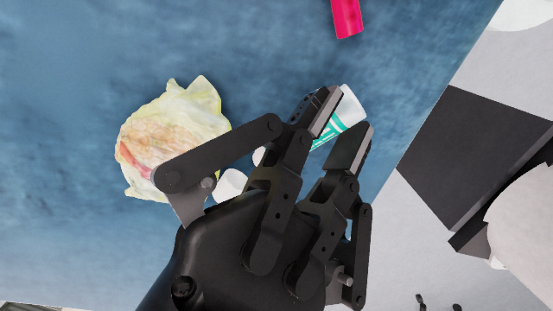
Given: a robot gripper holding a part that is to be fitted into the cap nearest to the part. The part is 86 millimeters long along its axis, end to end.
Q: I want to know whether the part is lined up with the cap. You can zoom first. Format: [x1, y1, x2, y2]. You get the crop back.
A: [190, 130, 290, 230]
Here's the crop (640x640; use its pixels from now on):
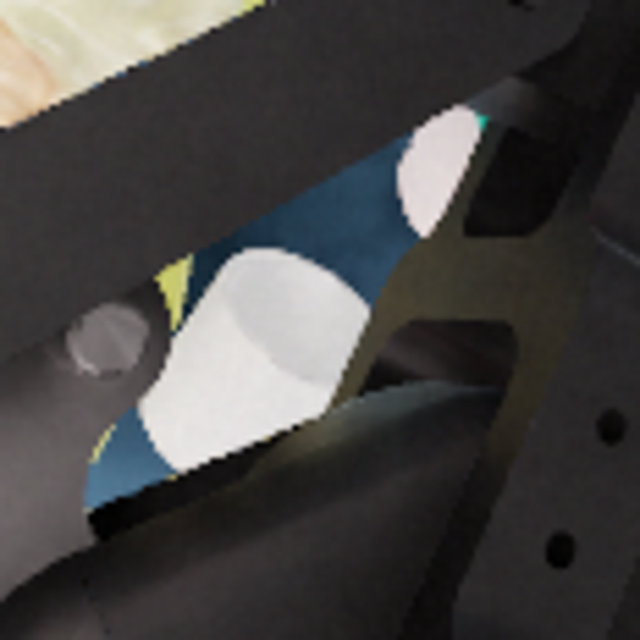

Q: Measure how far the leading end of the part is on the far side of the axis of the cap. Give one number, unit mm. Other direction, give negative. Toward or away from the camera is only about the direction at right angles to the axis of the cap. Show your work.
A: Leading end at (451, 210), cap at (307, 317)
Gap along the axis ≈ 28.2 mm
Pushed straight in, it lands at (334, 356)
Its miss has a component of 14.7 px toward the camera
Scale that way ≈ 4.13 px/mm
Offset = 14.7 / 4.13 = 3.6 mm
So: -3.6

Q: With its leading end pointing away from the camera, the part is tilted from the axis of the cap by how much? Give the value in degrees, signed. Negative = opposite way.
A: +7

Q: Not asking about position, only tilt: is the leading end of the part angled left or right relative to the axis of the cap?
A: left

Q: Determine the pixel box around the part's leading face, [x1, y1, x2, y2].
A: [397, 145, 502, 277]

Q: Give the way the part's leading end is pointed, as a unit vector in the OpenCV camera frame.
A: [-0.74, 0.48, 0.47]
